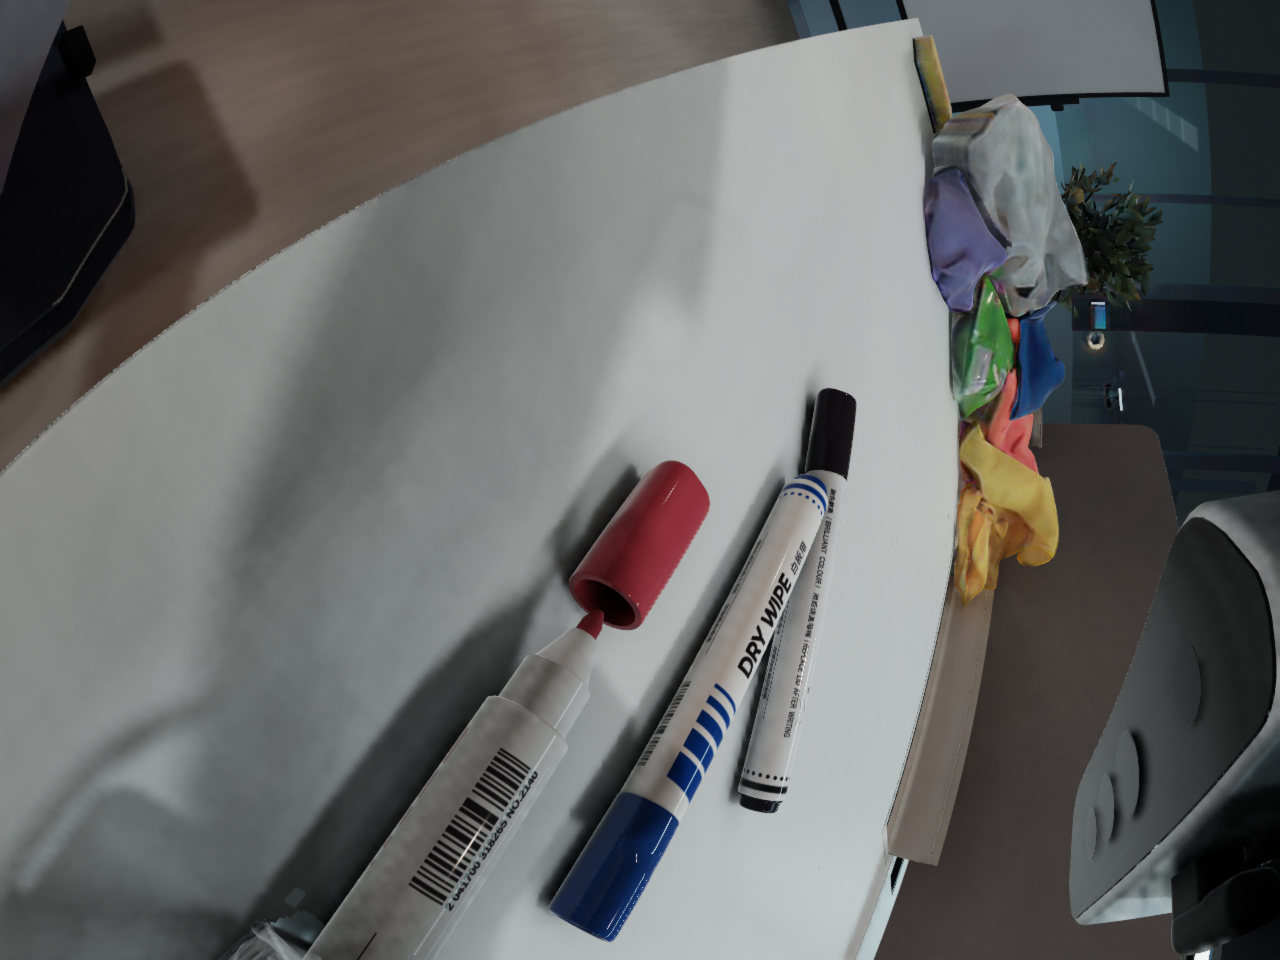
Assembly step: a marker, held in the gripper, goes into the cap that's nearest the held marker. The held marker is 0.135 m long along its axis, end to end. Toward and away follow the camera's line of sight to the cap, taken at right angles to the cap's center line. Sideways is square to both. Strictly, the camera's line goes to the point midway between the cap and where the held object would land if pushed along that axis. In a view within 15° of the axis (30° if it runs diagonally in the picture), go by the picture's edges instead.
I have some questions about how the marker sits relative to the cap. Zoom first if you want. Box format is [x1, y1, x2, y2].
[480, 530, 710, 760]
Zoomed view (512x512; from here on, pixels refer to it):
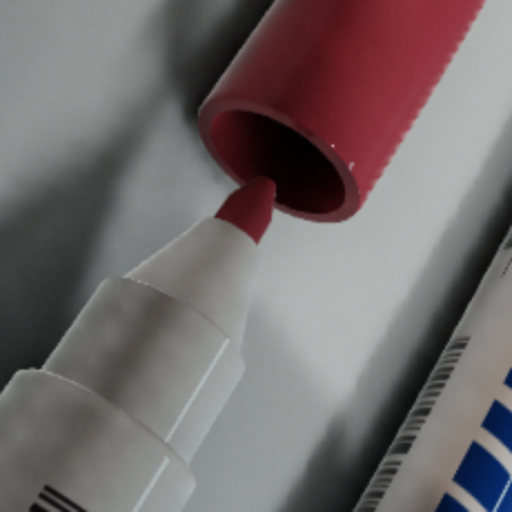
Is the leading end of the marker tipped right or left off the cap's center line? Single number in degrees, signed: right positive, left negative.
-1
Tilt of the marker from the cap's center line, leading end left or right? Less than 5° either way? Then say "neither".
neither
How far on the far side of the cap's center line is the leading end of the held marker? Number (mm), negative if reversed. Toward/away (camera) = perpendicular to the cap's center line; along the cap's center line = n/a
-2.5
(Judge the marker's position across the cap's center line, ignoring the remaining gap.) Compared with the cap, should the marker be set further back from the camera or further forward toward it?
Further back
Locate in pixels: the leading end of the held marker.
(268, 179)
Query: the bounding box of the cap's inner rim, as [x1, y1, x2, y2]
[210, 109, 345, 213]
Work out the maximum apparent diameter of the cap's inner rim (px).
154 px
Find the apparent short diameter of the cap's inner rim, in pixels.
72 px
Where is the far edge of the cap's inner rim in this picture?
(257, 192)
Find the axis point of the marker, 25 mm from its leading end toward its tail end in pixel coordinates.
(94, 446)
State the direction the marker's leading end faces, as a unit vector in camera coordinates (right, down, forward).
[0.45, -0.64, 0.62]
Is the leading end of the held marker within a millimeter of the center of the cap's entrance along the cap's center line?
No
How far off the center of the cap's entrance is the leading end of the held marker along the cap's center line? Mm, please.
2.9 mm
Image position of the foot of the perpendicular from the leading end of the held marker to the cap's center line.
(259, 190)
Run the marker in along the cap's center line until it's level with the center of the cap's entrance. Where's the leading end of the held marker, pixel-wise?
(287, 152)
